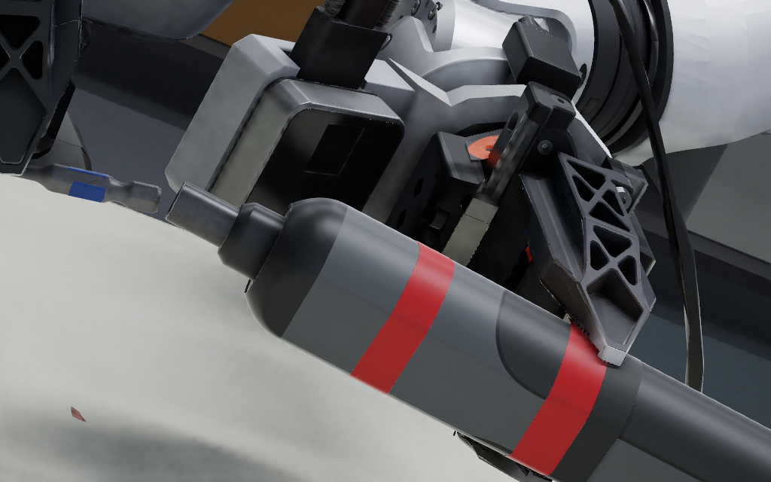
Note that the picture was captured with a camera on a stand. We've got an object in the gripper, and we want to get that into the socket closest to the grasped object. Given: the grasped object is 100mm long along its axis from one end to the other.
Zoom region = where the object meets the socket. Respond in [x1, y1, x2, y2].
[40, 130, 210, 300]
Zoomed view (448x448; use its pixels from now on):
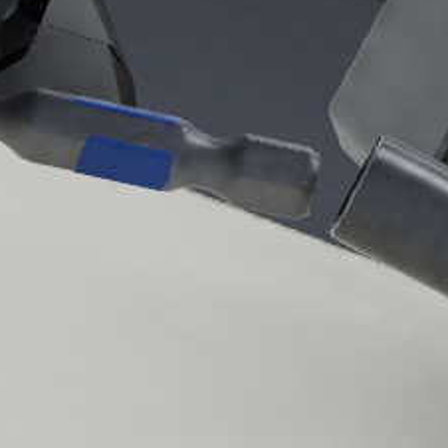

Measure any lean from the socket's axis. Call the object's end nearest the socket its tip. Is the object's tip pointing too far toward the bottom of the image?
No

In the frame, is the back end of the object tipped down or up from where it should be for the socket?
down

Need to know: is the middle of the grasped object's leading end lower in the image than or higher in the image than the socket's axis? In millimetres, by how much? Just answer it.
Lower, 1.8 mm

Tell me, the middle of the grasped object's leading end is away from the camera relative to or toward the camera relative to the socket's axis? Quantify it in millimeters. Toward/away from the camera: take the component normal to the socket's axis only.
Hard to tell from this view: probably between 1.0 mm away and 23.0 mm away. I'd look again from closer, or from another side.
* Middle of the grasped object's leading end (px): [314, 186]
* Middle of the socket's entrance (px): [355, 184]
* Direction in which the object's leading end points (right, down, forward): [0.97, 0.21, 0.10]
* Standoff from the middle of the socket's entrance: 2.9 mm
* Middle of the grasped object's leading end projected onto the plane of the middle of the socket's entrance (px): [343, 201]
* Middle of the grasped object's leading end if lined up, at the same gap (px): [326, 169]
